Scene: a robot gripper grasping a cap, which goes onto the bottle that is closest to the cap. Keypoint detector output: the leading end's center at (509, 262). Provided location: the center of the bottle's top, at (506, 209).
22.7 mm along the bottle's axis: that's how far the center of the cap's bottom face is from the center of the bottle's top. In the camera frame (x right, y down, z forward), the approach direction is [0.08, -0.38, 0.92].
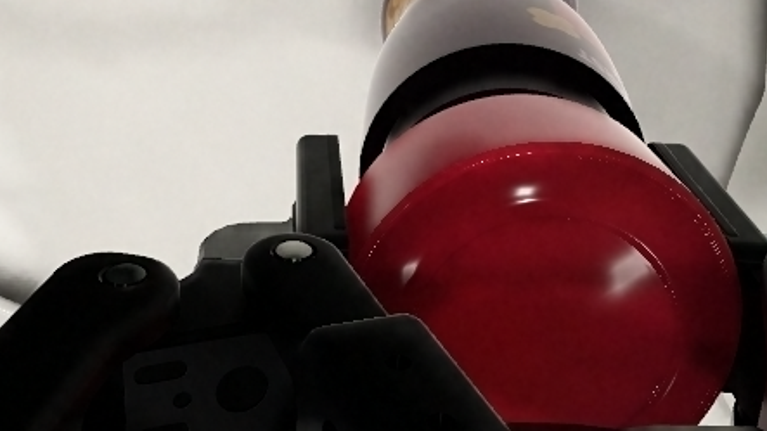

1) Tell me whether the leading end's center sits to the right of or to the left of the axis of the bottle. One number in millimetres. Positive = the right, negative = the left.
-0.6
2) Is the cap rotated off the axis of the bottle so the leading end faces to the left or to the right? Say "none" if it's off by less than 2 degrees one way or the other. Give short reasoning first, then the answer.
Leading end at (509, 262)
20 mm back along its center line: (539, 330)
If it were straight, that would be at (521, 342)
The difference has a component of 19.6 px to the right
At about 8.17 px/mm, that's 19.6 / 8.17 = 2.4 mm
Its back end leans asin(2.4 / 20) = 7° that way, so its leading end points to the left
Answer: Left
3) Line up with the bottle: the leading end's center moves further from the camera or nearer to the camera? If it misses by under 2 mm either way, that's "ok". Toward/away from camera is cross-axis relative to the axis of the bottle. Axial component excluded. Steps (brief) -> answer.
Leading end at (509, 262), bottle at (506, 209)
Gap along the axis ≈ 22.7 mm
Pushed straight on, it lands at (499, 191)
Its miss has a component of 18.5 px nearer to the camera
Scale that way ≈ 5.56 px/mm
Offset = 18.5 / 5.56 = 3.3 mm
Answer: Further
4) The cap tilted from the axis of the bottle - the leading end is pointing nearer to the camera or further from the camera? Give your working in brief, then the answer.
If it were straight, the cap would be seen about 30° from end-on
It's seen about 27° from end-on
Its back end leans 30 - 27 = 3° nearer to the camera, so its leading end points further from the camera
Answer: Further
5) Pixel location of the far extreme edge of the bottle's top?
(522, 320)
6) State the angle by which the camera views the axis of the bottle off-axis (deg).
27 degrees
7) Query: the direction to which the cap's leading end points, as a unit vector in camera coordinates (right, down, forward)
[-0.02, -0.30, 0.95]
